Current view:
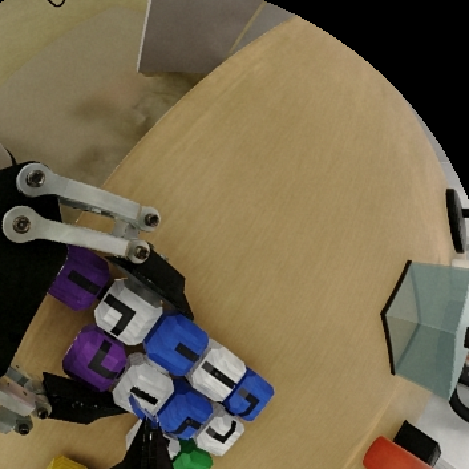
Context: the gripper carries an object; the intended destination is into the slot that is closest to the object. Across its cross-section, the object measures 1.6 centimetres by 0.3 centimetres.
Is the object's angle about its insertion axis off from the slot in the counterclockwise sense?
No.
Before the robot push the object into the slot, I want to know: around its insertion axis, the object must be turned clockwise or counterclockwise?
Counterclockwise
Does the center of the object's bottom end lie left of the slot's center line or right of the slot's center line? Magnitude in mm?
left, 3.9 mm
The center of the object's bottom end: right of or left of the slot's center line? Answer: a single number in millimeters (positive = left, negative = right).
3.9
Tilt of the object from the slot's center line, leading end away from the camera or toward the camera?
away
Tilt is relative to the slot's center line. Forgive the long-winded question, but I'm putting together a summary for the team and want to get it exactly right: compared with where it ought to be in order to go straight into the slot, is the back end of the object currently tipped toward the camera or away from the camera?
Toward
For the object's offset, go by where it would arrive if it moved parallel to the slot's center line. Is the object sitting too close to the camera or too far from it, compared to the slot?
Too far
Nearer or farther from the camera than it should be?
farther
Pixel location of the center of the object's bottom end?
(139, 404)
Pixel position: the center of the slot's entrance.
(144, 396)
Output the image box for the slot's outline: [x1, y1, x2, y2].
[129, 385, 158, 406]
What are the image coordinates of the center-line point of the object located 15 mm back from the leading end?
(144, 415)
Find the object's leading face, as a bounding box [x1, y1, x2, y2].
[127, 394, 149, 415]
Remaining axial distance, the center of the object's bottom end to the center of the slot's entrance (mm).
3.0 mm
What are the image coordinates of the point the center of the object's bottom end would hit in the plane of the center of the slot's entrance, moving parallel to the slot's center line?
(138, 402)
